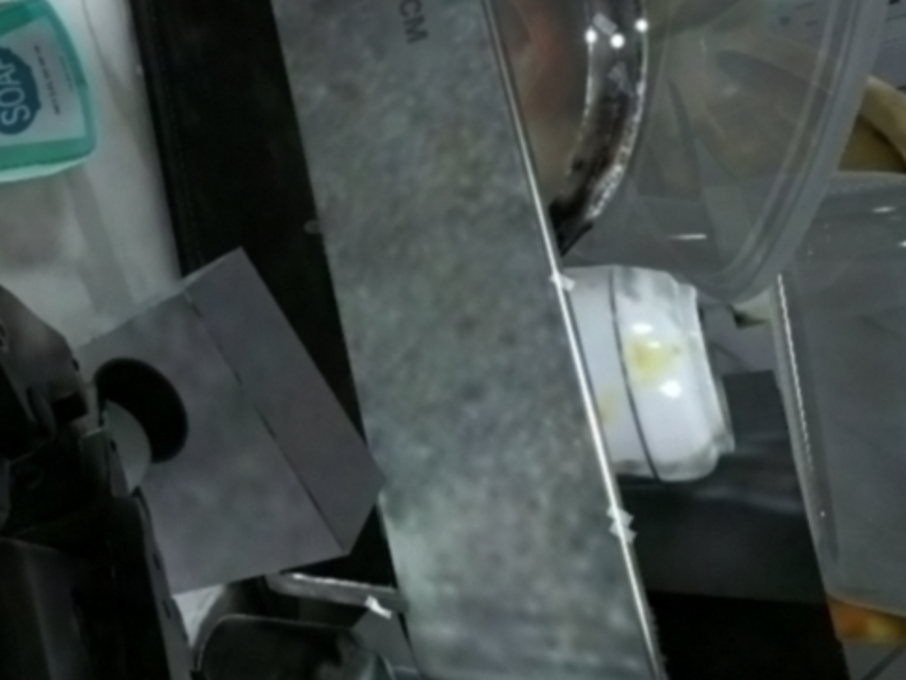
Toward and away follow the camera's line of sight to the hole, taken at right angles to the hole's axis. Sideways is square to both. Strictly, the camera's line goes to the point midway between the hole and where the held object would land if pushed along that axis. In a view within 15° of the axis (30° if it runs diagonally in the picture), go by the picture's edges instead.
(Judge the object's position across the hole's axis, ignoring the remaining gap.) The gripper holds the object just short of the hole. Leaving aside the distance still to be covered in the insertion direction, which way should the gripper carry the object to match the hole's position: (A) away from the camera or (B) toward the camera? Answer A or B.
B
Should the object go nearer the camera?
Yes
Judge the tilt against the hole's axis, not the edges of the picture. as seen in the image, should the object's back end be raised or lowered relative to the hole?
it should be raised.
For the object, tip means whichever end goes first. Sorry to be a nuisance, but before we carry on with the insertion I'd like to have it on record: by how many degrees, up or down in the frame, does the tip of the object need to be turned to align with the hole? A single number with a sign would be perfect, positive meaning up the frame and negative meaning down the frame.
-5.9°
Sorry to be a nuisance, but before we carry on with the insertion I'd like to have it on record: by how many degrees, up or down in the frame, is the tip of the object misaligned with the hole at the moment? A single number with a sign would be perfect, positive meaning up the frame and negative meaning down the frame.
+5.9°
